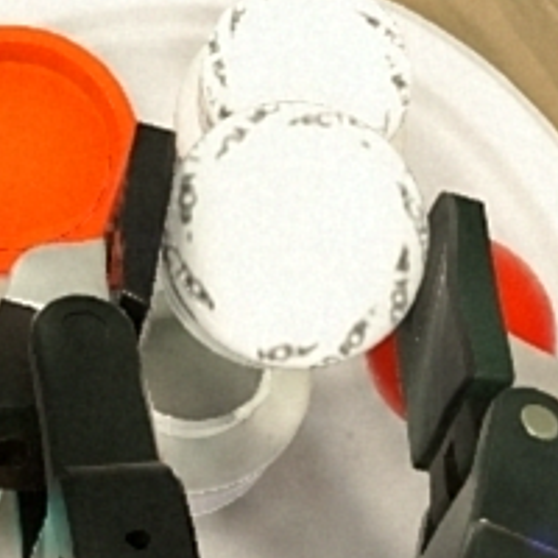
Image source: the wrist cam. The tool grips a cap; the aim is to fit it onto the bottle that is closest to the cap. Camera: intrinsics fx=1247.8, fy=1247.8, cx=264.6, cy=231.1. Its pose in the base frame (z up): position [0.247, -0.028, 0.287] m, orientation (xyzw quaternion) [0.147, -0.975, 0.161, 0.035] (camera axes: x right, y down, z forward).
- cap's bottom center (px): (275, 247)
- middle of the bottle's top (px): (196, 337)
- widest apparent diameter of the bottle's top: 184 px
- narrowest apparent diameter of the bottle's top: 178 px
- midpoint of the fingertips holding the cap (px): (291, 206)
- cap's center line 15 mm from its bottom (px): (295, 235)
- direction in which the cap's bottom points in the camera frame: [-0.19, 0.13, 0.97]
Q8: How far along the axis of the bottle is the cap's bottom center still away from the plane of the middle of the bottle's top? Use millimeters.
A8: Unclear from nearly end-on: roughly 15 to 37 mm. A side view would help.
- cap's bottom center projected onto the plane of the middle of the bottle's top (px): (261, 280)
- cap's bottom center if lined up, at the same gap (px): (204, 309)
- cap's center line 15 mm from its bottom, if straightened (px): (288, 217)
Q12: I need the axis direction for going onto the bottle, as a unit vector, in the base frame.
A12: [0.00, 0.00, -1.00]
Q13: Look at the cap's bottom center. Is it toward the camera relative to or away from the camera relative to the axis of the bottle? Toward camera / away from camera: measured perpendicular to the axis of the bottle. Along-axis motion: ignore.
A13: away
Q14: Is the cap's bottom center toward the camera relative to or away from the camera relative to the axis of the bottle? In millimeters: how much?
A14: away, 13 mm
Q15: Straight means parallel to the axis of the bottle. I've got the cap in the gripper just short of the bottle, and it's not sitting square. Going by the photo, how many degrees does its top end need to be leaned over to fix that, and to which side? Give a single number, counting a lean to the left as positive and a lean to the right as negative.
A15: 7°
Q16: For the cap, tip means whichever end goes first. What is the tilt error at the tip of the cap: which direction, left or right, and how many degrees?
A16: Left, 7°
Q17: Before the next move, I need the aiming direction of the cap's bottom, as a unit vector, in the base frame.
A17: [0.12, -0.14, -0.98]
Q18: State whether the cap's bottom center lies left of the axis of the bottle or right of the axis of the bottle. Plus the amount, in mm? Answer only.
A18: right, 7 mm
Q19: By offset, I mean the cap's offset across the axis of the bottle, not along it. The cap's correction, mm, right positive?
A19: -7 mm
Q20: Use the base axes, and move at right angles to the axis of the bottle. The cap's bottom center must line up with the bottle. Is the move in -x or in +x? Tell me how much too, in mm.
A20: +x, 8 mm
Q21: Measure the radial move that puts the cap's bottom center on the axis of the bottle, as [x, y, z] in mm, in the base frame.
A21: [7.7, 13.0, 0.0]
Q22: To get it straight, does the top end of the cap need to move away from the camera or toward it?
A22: Away
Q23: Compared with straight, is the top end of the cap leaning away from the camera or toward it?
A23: Toward
